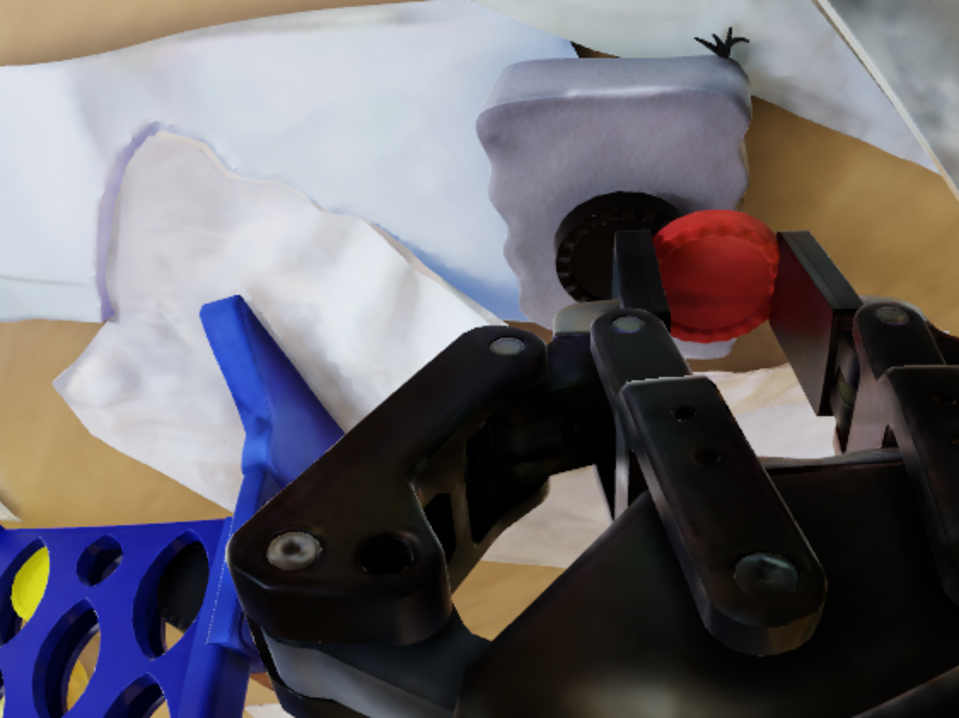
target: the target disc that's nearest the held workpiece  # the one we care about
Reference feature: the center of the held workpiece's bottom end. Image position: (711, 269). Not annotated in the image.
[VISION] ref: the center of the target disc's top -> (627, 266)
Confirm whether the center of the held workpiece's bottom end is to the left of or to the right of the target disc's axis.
right
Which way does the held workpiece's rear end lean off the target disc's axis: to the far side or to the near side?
near side
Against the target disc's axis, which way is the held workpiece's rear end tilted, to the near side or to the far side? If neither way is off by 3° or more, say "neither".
near side
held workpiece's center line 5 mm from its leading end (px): (715, 284)
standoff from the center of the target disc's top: 5.2 mm
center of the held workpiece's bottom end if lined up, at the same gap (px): (629, 282)
